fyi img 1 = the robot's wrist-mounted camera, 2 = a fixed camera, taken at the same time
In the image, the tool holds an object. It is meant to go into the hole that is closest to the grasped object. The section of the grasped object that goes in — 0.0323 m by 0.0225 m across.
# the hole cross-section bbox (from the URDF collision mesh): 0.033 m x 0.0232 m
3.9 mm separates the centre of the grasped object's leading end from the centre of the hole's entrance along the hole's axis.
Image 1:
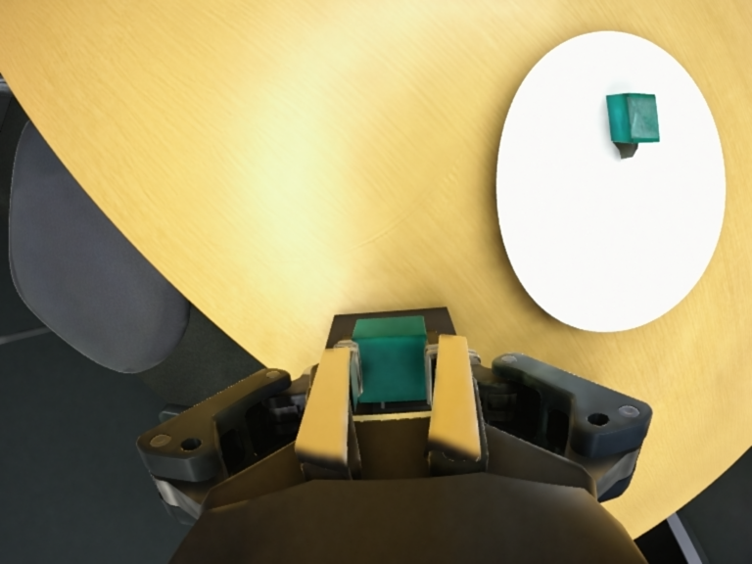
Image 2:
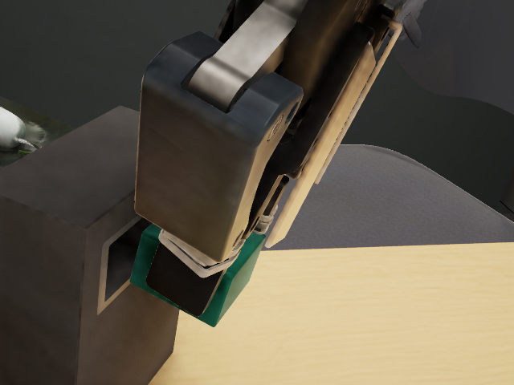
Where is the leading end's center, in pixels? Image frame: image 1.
(393, 389)
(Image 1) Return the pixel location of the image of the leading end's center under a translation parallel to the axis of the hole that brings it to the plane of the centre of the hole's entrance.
(394, 394)
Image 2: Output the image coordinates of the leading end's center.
(157, 236)
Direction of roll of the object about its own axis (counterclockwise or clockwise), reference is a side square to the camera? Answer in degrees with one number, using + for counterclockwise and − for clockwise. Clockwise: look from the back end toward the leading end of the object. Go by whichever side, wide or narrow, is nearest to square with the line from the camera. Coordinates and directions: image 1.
-3
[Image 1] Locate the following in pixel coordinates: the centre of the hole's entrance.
(414, 391)
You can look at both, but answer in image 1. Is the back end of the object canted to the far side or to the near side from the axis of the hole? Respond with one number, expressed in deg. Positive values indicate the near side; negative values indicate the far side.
-7
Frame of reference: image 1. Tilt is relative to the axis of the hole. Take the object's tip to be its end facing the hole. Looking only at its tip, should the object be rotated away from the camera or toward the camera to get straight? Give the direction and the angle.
Away from the camera, 7°
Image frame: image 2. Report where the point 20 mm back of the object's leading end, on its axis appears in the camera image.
(207, 261)
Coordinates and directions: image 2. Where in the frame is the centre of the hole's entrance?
(133, 251)
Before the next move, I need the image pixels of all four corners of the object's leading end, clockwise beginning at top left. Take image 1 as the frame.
(363, 378), (425, 375), (428, 400), (358, 403)
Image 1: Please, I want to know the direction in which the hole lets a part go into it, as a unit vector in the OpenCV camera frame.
[0.09, 0.92, 0.38]
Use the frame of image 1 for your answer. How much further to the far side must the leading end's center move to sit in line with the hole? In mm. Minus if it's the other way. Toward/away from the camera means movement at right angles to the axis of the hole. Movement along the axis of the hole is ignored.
2
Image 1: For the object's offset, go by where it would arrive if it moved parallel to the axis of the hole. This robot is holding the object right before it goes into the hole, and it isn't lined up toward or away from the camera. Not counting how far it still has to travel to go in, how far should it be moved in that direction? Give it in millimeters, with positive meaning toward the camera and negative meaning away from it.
-2 mm
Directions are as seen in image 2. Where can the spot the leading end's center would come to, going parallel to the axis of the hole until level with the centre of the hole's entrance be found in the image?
(148, 233)
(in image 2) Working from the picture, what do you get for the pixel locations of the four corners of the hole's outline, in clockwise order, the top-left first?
(109, 245), (159, 202), (153, 255), (104, 302)
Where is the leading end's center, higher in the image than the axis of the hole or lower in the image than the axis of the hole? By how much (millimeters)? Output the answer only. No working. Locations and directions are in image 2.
higher, 8 mm
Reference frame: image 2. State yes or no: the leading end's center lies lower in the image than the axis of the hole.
no
